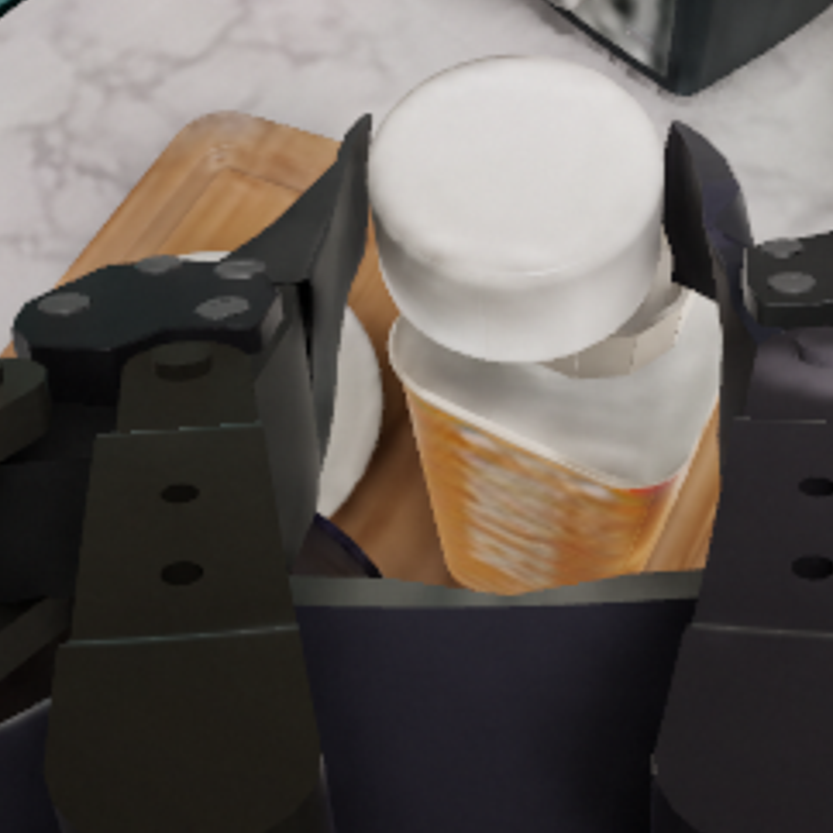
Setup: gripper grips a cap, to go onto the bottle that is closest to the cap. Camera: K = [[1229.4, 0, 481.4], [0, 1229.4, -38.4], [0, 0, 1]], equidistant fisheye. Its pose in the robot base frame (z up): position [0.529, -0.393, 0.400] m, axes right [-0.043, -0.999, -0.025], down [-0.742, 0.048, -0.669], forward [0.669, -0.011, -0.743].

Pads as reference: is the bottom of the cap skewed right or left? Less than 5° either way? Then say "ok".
ok
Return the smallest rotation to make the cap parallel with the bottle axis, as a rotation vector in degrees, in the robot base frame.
[1, -7, 0]
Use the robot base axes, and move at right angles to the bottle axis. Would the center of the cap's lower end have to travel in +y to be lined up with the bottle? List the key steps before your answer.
Move right ≈ 12.5 mm, along [-0.13, -0.99, 0.00]
Move away from the camera ≈ 13.9 mm, along [0.99, -0.13, 0.00]
y: 12.5 × -0.99 + 13.9 × -0.13 = -14.2 mm
=> no
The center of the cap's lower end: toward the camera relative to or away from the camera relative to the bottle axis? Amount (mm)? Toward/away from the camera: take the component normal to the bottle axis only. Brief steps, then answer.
Bottom at (519, 246), bottle at (597, 244)
Gap along the axis ≈ 23.1 mm
Pushed straight on, it lands at (519, 312)
Its miss has a component of 72.3 px toward the camera
Scale that way ≈ 5.21 px/mm
Offset = 72.3 / 5.21 = 13.9 mm
=> toward, 13.9 mm
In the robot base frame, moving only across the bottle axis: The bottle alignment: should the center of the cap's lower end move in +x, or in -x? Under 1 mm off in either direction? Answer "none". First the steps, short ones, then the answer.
Move right ≈ 12.5 mm, along [-0.13, -0.99, 0.00]
Move away from the camera ≈ 13.9 mm, along [0.99, -0.13, 0.00]
x: 12.5 × -0.13 + 13.9 × 0.99 = 12.1 mm
=> +x
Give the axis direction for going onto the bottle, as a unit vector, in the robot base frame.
[0.00, 0.00, -1.00]
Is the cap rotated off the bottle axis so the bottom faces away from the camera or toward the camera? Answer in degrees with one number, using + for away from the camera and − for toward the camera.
-7
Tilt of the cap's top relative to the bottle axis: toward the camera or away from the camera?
away
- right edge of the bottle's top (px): (704, 249)
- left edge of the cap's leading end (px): (380, 238)
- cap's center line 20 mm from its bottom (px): (517, 161)
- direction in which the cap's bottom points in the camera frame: [0.04, 0.76, 0.65]
